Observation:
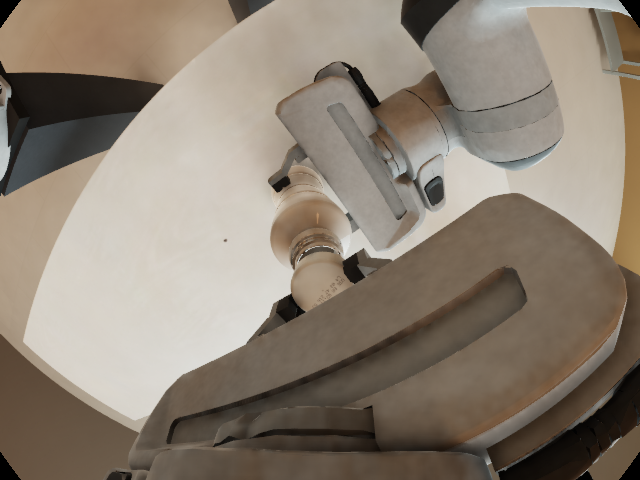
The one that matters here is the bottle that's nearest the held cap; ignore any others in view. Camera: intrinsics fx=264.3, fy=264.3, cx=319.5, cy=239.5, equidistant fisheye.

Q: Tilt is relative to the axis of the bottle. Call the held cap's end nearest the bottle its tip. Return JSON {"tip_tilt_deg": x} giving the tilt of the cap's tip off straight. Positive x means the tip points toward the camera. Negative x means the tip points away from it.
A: {"tip_tilt_deg": -14}
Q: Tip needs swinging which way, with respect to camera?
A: Toward the camera.
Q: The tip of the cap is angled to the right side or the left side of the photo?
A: It is angled to the right side.
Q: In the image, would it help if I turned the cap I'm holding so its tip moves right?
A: No
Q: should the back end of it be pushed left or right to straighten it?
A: right
